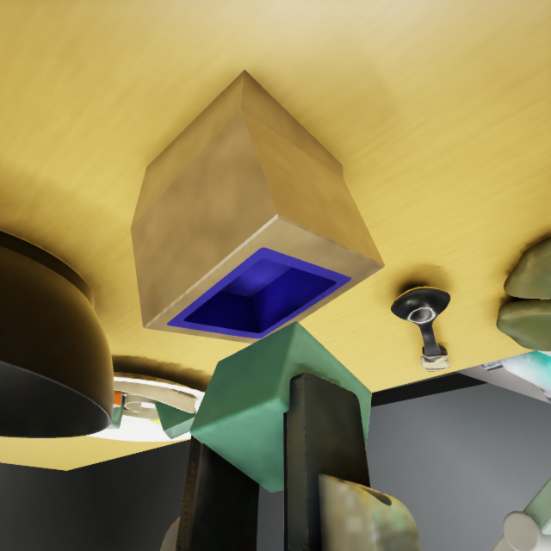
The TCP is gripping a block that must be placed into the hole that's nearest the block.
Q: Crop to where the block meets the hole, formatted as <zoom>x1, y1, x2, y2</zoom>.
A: <zoom>130, 230, 410, 510</zoom>
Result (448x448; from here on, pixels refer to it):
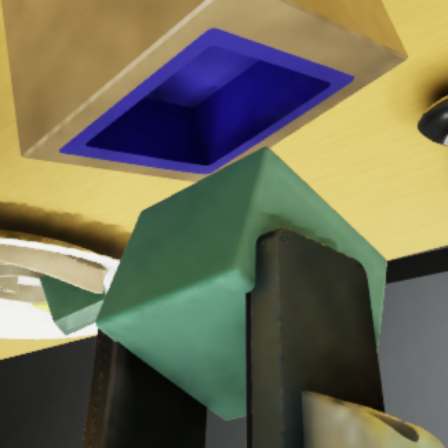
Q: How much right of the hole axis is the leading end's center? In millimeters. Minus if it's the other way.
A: 2
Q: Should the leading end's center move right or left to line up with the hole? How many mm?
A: 2 mm left
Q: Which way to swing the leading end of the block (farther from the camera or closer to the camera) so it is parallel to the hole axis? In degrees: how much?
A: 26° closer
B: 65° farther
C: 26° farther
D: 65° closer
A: A
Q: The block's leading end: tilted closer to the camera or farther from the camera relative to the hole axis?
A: Farther
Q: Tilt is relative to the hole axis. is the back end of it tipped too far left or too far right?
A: left
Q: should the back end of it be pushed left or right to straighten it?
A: right
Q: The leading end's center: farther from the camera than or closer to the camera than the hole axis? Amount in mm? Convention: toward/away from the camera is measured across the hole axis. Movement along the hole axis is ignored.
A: 7 mm farther
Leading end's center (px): (259,230)
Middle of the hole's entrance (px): (211,114)
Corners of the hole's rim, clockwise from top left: (83,145), (214,41), (333,84), (209,167)
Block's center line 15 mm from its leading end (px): (242,297)
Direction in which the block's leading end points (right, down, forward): [0.24, -0.60, 0.76]
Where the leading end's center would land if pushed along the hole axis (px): (227,124)
